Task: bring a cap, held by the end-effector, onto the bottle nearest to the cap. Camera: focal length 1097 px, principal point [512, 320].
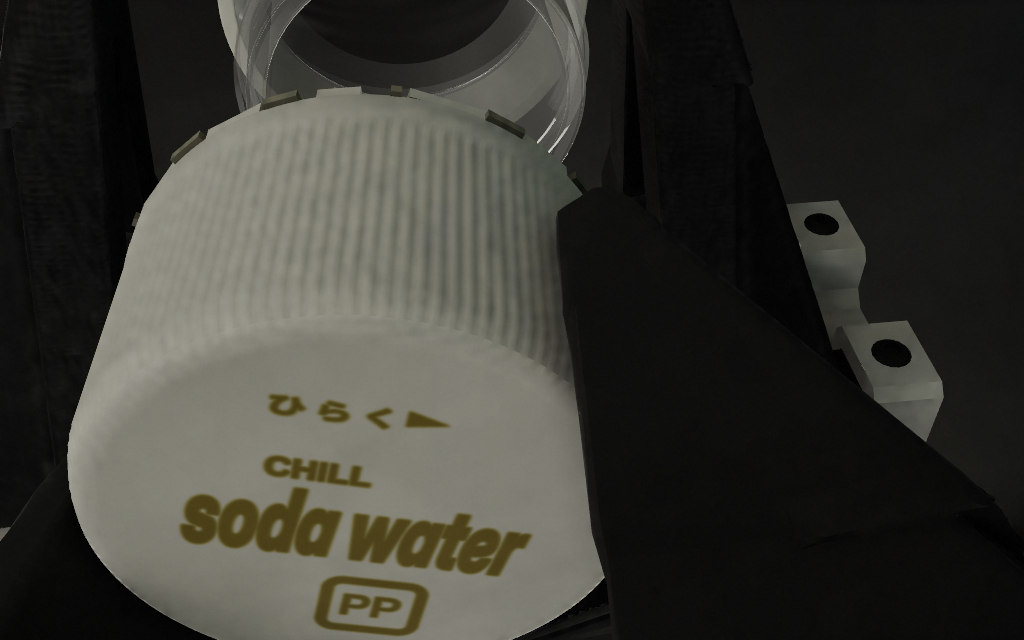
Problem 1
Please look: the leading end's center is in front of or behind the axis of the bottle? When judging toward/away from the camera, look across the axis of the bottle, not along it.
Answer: Behind
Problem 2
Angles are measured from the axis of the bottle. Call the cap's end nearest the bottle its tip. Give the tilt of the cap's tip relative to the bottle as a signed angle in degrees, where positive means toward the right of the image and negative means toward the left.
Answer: +5°
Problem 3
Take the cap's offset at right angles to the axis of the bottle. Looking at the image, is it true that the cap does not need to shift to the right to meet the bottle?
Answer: No
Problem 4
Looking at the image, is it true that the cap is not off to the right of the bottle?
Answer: Yes
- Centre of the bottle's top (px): [419, 105]
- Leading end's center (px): [378, 292]
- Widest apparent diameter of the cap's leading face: 486 px
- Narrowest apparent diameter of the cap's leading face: 367 px
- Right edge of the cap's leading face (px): [618, 286]
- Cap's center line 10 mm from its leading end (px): [369, 407]
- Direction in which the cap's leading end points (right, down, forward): [-0.04, -0.67, 0.74]
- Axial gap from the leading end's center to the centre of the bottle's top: 15 mm
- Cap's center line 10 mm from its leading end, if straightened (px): [384, 407]
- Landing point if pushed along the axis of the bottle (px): [370, 155]
